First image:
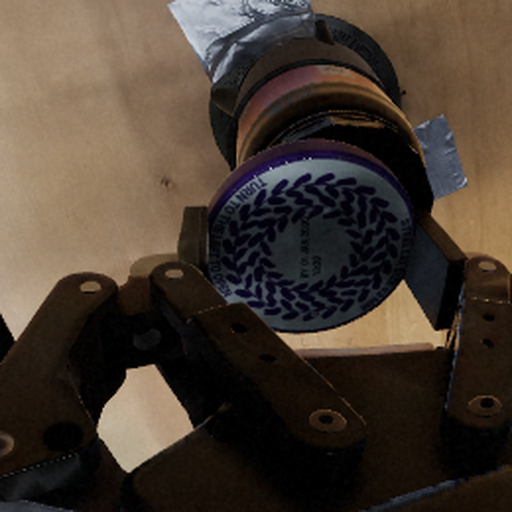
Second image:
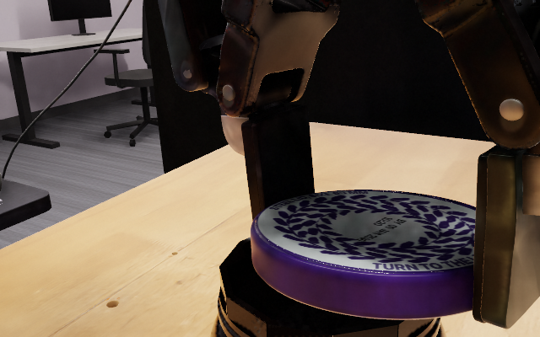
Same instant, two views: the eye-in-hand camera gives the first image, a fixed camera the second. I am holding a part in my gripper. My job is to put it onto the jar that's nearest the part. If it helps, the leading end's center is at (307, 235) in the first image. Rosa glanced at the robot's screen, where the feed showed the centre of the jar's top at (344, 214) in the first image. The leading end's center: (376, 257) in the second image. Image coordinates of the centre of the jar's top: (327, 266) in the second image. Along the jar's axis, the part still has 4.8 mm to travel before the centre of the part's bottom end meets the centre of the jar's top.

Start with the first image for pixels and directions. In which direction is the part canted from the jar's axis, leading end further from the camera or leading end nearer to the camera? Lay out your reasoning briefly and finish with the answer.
Leading end at (307, 235)
10 mm back along its center line: (312, 254)
If it were straight, that would be at (310, 251)
The difference has a component of 3.0 px further from the camera
At about 2.91 px/mm, that's 3.0 / 2.91 = 1.0 mm
Its tail end leans asin(1.0 / 10) = 6° that way, so its leading end points nearer to the camera
So: nearer

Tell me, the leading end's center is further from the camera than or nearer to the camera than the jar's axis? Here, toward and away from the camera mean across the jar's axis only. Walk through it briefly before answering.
The first image: leading end at (307, 235), jar at (344, 214)
The second image: leading end at (376, 257), jar at (327, 266)
Let g be the gap along the axis, d the offset away from the first image's camera, and s the offset to the right in the first image
s ≈ -13.2 mm
In the first image it looks 2.4 mm out along the axis: 0.46 g + 0.89 d + 0.07 s = 2.4
In the second image it looks 2.5 mm out along the axis: 0.87 g + 0.47 d + 0.17 s = 2.5
Solving: g = 4.8 mm, d = 1.3 mm
So: further

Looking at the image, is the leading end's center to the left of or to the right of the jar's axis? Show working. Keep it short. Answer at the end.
Leading end at (307, 235), jar at (344, 214)
Gap along the axis ≈ 4.8 mm
Pushed straight on, it lands at (305, 229)
Its miss has a component of 41.2 px to the left
Scale that way ≈ 3.13 px/mm
Offset = 41.2 / 3.13 = 13.2 mm
So: left
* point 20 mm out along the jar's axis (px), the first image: (355, 244)
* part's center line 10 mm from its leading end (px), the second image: (377, 221)
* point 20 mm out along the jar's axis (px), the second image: (328, 199)
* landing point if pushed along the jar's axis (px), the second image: (375, 273)

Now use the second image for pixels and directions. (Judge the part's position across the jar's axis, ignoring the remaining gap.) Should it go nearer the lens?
No

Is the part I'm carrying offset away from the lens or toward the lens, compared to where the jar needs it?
It's offset toward the lens.
